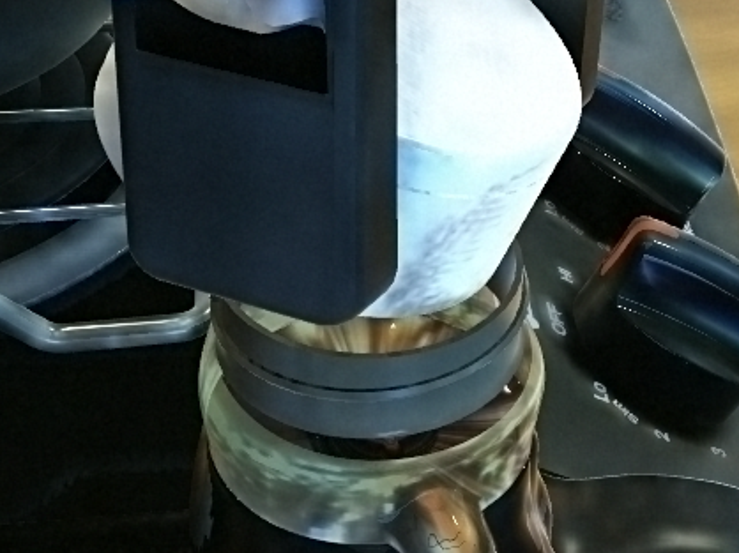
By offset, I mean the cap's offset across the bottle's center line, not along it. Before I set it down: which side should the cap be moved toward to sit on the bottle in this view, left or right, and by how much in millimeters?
Right, 5.9 millimeters

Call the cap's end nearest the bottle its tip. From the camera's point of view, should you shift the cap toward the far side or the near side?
The far side

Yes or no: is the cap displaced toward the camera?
Yes

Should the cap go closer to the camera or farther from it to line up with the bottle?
Farther

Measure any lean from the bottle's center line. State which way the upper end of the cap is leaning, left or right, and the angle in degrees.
Right, 24 degrees
